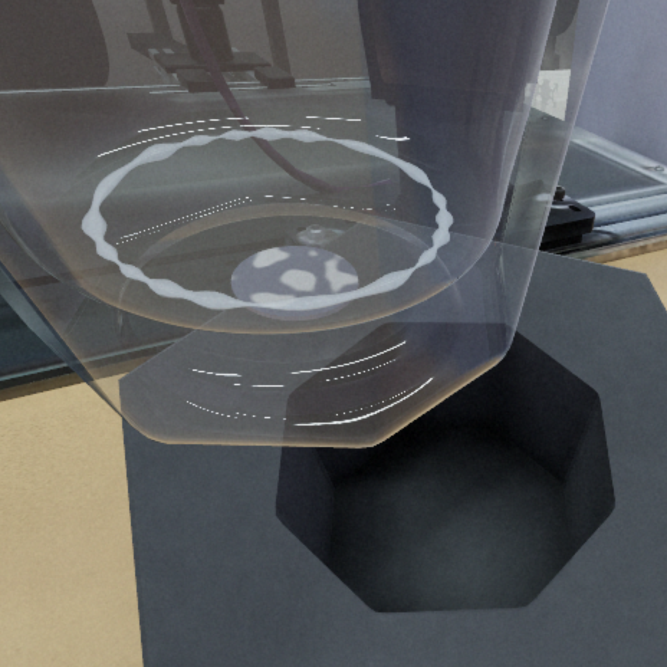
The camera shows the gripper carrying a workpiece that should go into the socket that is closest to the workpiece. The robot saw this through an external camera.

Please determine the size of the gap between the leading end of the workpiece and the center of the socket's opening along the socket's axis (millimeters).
31.7
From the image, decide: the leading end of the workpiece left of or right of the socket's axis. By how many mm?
15.5 mm left
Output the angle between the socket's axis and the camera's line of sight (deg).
30
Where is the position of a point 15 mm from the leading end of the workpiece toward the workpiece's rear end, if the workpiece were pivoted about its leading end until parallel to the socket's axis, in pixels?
(253, 172)
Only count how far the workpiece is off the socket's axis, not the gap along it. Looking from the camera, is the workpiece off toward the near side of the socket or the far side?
Far side
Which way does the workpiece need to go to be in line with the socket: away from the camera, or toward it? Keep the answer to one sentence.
It needs to go toward the camera.
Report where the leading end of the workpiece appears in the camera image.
(300, 301)
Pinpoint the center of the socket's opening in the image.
(448, 450)
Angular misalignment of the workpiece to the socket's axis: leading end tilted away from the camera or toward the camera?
toward
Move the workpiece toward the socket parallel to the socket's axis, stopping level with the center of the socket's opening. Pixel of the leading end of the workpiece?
(352, 443)
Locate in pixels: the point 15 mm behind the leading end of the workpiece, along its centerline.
(269, 153)
